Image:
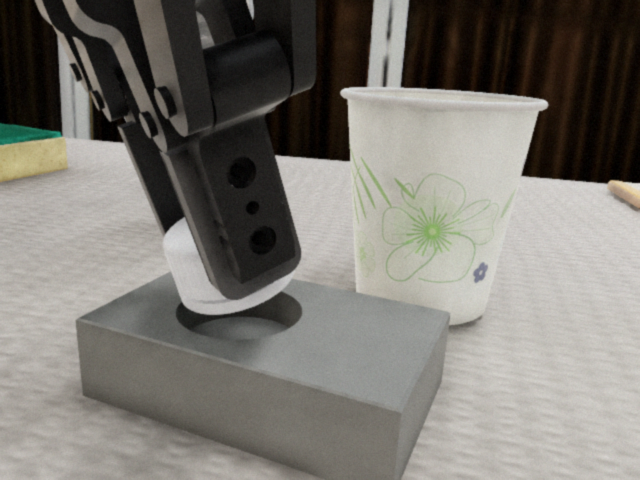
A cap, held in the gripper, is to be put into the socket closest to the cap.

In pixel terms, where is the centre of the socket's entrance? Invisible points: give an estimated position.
(240, 309)
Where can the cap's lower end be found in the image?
(238, 280)
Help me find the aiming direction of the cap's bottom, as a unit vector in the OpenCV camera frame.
[0.20, 0.87, 0.45]
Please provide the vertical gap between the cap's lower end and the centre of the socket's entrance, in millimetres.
9
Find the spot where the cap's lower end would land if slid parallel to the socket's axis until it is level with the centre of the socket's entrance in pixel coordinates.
(238, 309)
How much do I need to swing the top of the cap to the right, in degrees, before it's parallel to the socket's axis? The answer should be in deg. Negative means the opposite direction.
16
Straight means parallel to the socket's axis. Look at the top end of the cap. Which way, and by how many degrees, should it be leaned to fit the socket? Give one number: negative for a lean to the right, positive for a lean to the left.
-16°
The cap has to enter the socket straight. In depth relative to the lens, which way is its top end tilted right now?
Toward the lens
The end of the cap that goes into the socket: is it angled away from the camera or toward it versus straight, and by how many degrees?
Away from the camera, 7°
